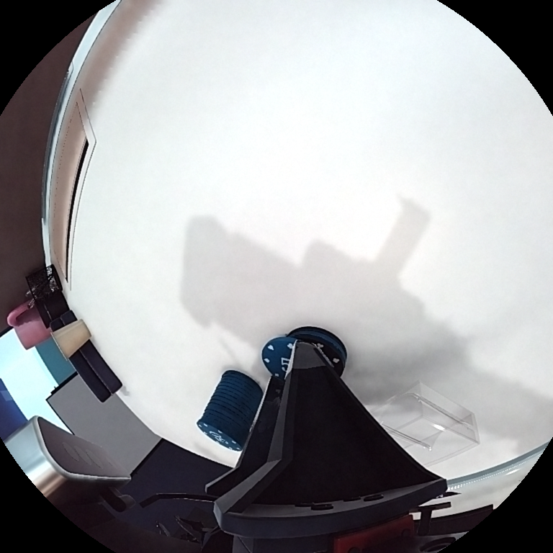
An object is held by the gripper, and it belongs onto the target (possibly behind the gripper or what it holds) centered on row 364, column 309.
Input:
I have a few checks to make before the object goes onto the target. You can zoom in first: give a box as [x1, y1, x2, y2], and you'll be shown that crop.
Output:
[190, 260, 350, 420]
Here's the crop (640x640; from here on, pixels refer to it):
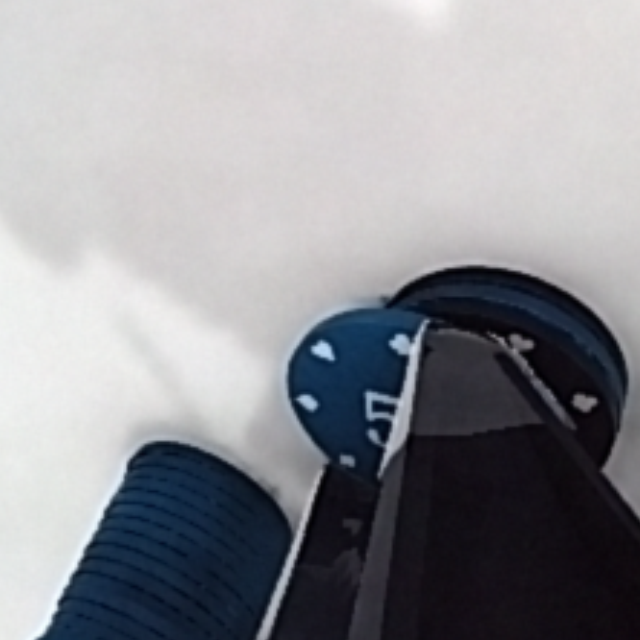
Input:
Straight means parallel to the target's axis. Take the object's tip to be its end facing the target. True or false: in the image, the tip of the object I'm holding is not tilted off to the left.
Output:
True
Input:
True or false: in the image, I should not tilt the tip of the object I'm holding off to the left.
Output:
False
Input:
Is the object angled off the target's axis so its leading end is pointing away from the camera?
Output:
no
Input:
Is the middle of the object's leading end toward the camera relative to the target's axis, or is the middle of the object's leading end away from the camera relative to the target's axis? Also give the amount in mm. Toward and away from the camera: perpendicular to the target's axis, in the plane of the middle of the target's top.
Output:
toward, 1 mm
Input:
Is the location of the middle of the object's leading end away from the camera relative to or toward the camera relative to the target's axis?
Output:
toward
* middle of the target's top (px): [477, 418]
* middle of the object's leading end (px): [422, 414]
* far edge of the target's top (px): [441, 491]
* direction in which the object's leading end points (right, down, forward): [0.43, -0.44, 0.79]
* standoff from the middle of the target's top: 4 mm
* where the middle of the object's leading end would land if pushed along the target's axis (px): [431, 394]
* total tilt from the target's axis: 4°
